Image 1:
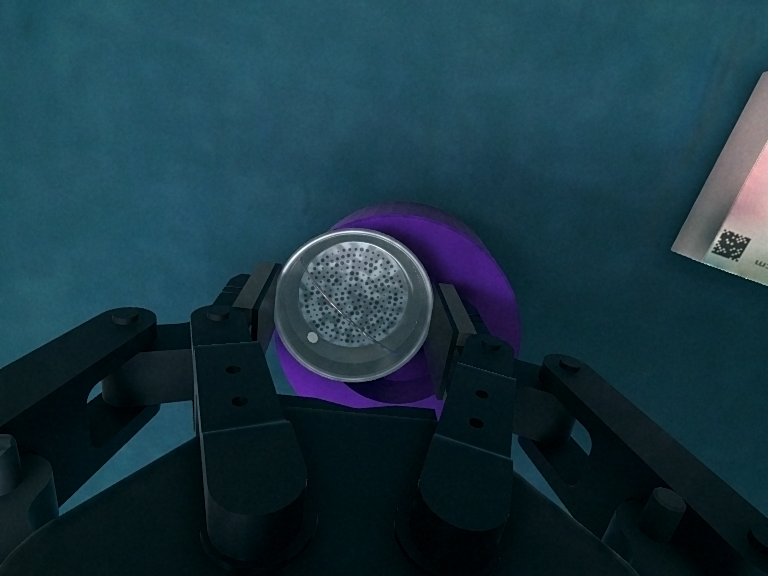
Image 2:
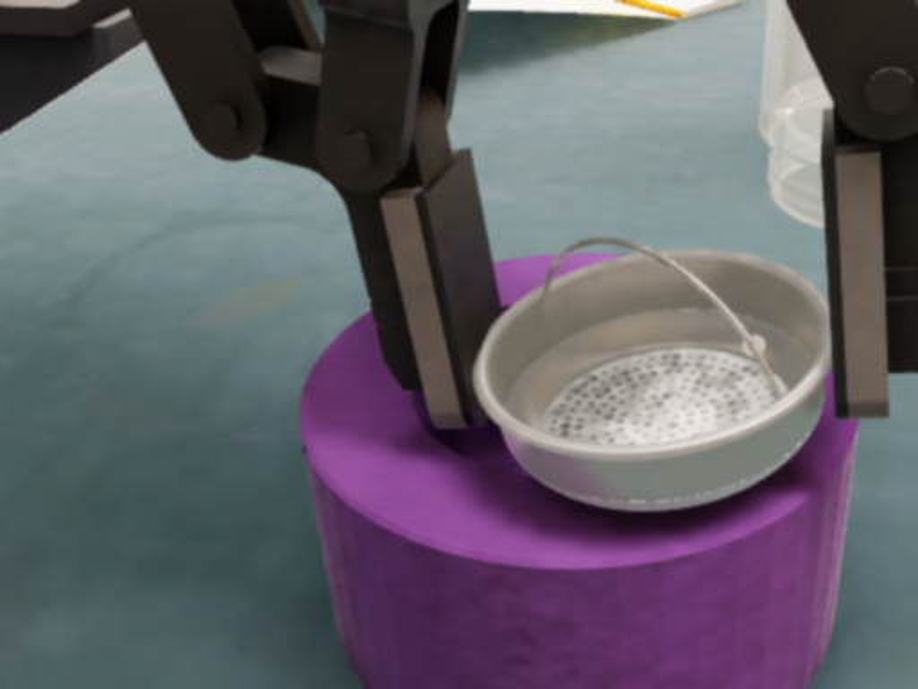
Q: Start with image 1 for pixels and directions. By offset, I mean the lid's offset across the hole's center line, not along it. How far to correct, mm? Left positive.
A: -18.2 mm
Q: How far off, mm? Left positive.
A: 18.2 mm
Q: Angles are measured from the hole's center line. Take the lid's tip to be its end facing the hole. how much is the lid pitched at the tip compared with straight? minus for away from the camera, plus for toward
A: -4°
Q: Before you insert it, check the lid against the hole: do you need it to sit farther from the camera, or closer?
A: Farther
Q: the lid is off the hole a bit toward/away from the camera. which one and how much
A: toward, 12.6 mm
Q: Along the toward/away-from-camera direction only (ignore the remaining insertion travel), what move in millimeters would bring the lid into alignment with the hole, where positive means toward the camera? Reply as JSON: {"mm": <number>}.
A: {"mm": -12.6}
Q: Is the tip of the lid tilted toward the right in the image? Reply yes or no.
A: no
